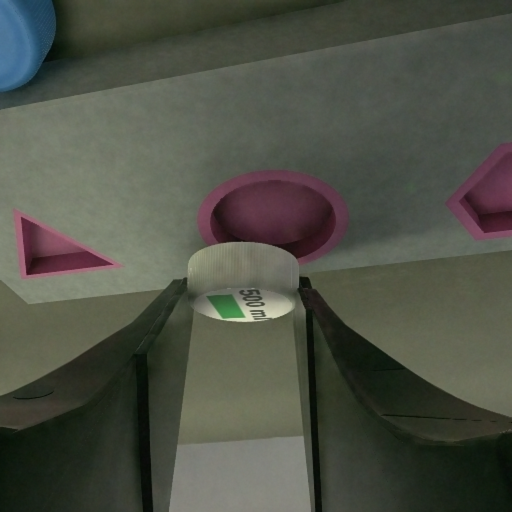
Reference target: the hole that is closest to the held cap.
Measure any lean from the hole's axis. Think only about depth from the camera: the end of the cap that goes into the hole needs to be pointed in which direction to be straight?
Away from the camera
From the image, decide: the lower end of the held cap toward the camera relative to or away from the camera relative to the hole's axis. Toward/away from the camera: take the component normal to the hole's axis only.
away
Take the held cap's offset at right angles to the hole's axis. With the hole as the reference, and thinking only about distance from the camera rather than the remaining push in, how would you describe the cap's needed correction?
Closer to the camera
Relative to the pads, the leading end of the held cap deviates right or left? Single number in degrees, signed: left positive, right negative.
0
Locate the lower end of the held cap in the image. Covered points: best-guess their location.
(243, 267)
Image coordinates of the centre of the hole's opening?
(272, 225)
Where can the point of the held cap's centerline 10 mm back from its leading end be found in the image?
(243, 298)
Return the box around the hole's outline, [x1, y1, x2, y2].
[210, 180, 335, 262]
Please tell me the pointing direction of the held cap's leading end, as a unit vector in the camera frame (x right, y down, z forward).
[0.00, -0.90, 0.43]
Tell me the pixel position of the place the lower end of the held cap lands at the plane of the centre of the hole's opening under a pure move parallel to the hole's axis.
(244, 240)
